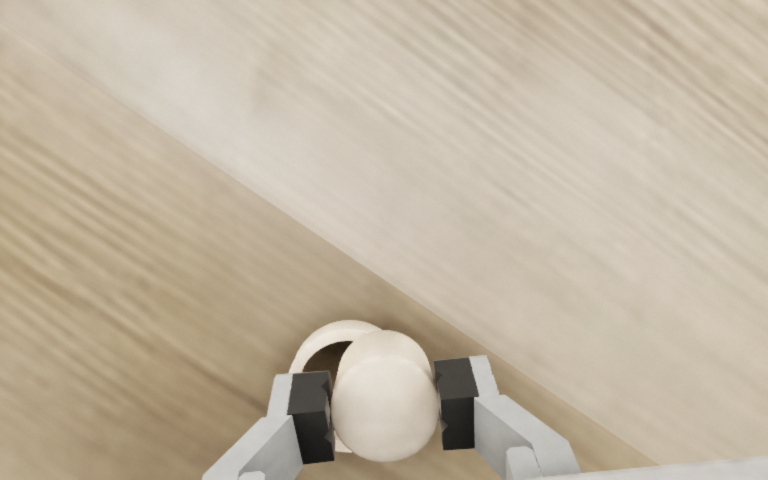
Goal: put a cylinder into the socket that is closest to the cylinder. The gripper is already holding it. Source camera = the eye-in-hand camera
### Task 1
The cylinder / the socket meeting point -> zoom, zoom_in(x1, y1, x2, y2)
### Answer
zoom_in(230, 170, 540, 480)
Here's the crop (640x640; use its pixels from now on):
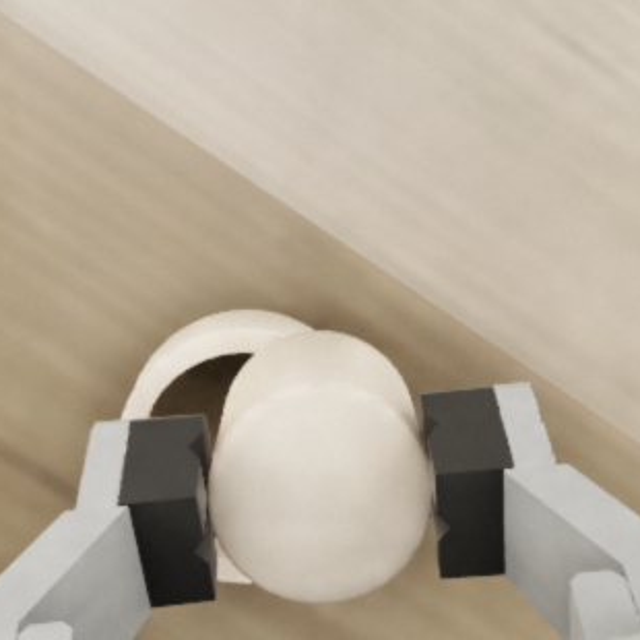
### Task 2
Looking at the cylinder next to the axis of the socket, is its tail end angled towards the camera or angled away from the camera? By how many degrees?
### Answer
0 deg
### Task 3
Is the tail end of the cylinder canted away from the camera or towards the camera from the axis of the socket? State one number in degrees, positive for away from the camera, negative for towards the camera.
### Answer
0
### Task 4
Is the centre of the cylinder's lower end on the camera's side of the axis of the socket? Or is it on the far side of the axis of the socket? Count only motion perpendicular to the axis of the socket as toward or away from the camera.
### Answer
camera's side
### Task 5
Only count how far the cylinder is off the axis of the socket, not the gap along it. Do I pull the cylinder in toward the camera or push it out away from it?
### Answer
Push it out away from the camera, 7.2 mm.
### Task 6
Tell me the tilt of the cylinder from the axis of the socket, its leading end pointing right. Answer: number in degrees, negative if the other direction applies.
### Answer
0
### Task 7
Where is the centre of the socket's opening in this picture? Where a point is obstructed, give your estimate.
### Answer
[243, 457]
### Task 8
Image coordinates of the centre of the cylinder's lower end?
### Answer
[318, 422]
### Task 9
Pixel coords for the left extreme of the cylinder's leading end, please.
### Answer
[223, 417]
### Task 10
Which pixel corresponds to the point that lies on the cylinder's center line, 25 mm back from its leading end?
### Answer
[320, 485]
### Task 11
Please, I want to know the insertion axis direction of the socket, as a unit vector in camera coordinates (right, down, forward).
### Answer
[-0.01, -0.08, 1.00]
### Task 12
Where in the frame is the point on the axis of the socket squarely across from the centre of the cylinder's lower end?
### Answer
[242, 464]
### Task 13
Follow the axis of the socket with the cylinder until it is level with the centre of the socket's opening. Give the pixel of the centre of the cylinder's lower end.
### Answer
[318, 416]
